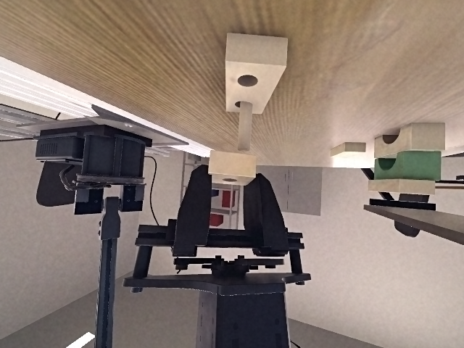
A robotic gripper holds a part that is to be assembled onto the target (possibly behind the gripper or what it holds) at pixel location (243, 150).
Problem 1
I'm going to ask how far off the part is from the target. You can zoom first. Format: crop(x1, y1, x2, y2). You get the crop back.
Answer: crop(180, 100, 280, 200)
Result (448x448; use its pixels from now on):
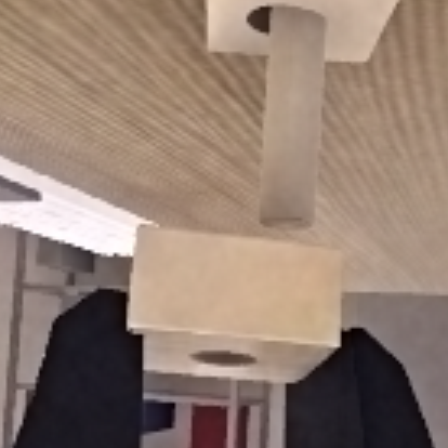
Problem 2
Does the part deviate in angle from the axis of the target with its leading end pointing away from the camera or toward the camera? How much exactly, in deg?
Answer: away, 12.1°
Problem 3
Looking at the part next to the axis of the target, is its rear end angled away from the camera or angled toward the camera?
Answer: toward
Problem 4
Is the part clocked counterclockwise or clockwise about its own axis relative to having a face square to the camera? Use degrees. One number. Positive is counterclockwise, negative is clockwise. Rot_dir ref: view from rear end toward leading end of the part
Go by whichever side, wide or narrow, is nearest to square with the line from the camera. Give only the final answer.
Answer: -6.2
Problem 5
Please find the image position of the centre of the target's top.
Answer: (286, 225)
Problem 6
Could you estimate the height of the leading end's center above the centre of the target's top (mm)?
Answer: 8 mm
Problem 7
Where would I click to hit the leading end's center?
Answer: (228, 266)
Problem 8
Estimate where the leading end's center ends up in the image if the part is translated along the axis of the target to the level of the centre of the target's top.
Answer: (231, 219)
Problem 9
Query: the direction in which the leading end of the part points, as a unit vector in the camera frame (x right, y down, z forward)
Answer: [0.06, -0.97, 0.25]
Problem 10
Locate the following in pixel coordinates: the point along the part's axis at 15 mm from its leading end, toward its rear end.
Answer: (222, 359)
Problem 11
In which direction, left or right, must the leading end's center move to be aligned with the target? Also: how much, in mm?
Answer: right, 9 mm
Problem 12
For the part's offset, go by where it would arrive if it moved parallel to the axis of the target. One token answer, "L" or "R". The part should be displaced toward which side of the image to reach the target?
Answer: R
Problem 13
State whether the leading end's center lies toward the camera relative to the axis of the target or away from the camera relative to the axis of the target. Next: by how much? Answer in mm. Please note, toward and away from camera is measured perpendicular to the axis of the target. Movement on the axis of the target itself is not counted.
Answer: Hard to tell from this view: somewhere between 13 mm toward and 1 mm toward. A closer look or another angle would help.
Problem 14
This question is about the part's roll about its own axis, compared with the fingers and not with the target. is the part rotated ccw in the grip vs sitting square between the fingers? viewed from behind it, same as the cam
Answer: yes
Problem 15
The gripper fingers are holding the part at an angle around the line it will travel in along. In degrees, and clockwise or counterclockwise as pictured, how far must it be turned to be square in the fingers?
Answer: 9.6 degrees, clockwise
